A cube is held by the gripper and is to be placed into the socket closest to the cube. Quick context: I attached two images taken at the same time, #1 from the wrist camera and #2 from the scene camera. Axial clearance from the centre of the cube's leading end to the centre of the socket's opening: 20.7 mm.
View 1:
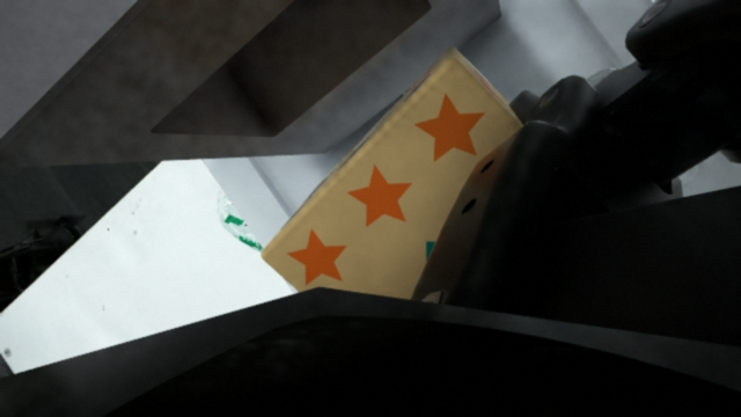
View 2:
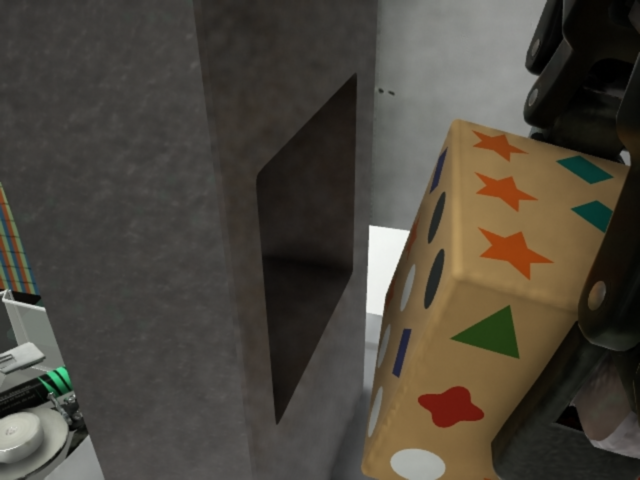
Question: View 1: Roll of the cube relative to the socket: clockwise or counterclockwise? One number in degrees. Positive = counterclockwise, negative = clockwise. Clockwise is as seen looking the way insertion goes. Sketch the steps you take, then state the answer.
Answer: Across its leading end, its midline runs from (292, 213) to (451, 48)
Matched to the socket, that would run from (291, 214) to (451, 48)
So it's rolled about 2° counterclockwise
Answer: +2
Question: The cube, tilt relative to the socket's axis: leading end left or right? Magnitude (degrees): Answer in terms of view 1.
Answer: Left, 11 degrees
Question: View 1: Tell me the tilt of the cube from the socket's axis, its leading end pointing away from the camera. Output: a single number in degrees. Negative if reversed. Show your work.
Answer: If it were straight, the cube would be seen about 80° from end-on
It's seen about 91° from end-on
Its back end leans 91 - 80 = 11° away from the camera, so its leading end points towards the camera
Answer: -11
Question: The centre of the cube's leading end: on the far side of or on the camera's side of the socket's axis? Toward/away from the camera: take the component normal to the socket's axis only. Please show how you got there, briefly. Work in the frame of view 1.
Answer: View 1: leading end at (366, 136), socket at (311, 60)
View 2: leading end at (407, 287), socket at (319, 238)
Let g be the gap along the axis, d the offset away from view 1's camera, and s the offset to the right in view 1
s ≈ 0.5 mm
In view 1 it looks 22.2 mm out along the axis: 0.94 g + 0.33 d = 22.2
In view 2 it looks 7.3 mm across the axis (down is positive): 0.93 d - 0.37 s = 7.3
Solving: g = 20.8 mm, d = 8.0 mm
Answer: Far side
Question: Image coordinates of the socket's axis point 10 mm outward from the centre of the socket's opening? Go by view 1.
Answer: (335, 95)
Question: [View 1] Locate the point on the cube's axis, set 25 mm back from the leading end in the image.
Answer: (438, 205)
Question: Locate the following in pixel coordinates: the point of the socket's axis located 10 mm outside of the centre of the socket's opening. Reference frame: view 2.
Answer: (362, 246)
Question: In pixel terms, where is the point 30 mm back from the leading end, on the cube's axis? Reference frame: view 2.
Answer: (541, 325)
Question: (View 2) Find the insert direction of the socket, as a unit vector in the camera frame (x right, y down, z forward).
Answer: [-0.95, -0.16, 0.28]
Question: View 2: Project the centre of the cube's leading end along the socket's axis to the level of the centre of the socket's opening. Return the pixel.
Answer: (317, 270)
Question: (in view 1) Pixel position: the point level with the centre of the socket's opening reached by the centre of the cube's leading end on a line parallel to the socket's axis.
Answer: (319, 68)
